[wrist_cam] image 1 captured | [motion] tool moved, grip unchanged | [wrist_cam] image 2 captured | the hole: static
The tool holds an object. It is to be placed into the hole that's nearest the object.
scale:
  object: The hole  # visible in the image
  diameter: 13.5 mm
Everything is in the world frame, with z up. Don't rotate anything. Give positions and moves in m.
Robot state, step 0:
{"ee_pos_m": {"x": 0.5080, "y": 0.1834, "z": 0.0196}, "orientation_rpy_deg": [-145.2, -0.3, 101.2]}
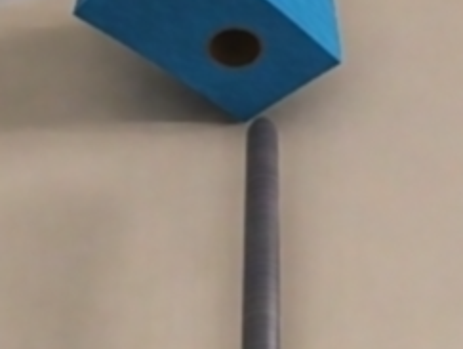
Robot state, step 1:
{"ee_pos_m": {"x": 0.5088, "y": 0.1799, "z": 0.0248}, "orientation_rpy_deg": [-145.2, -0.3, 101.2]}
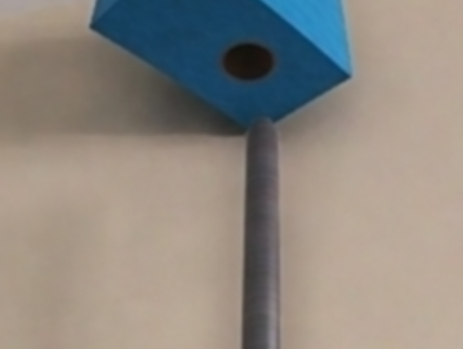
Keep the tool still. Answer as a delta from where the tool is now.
{"x": 0.0000, "y": 0.0000, "z": 0.0000}

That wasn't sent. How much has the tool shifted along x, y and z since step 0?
{"x": 0.0008, "y": -0.0035, "z": 0.0052}
